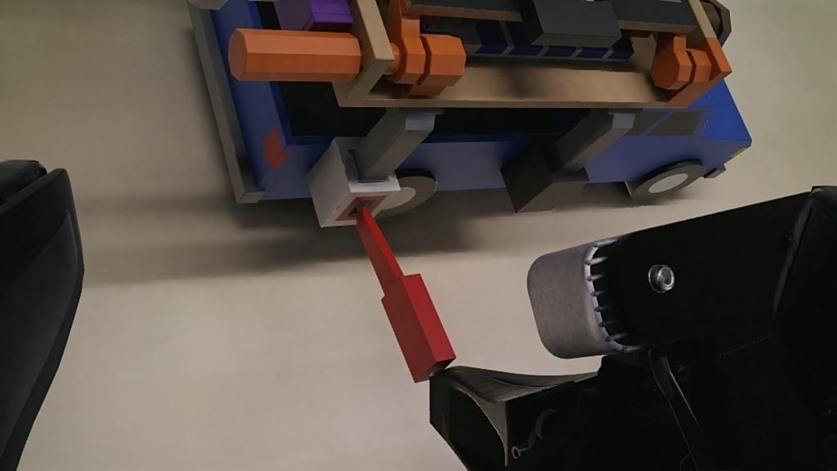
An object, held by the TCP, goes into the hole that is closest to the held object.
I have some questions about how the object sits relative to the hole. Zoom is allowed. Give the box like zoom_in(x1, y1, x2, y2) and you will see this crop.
zoom_in(290, 180, 410, 300)
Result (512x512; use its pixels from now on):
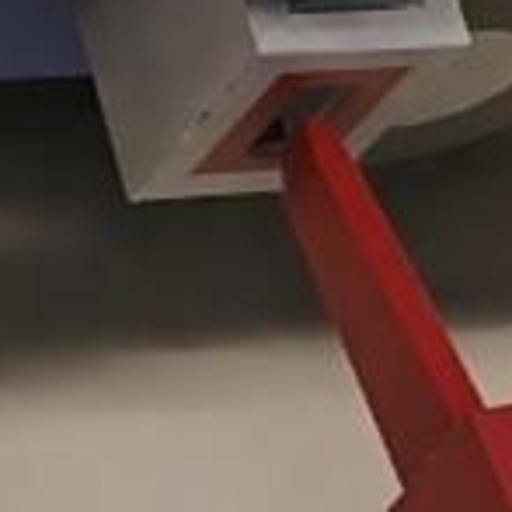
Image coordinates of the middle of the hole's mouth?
[299, 120]
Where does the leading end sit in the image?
[299, 133]
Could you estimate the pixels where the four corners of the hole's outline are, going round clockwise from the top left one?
[307, 88], [355, 86], [292, 152], [245, 154]
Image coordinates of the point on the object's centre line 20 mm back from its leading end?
[376, 318]
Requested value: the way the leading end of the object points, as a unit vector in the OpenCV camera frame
[-0.37, -0.84, 0.40]
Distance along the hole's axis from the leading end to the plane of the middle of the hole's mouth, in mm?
1.3 mm
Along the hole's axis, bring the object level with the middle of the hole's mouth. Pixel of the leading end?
[296, 121]
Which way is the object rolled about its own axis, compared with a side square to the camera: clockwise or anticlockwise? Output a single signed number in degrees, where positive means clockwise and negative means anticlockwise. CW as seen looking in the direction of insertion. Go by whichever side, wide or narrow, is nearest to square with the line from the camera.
35
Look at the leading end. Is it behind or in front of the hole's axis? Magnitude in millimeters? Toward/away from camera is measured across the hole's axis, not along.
0.2 mm in front
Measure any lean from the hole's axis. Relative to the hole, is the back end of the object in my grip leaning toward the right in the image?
Yes
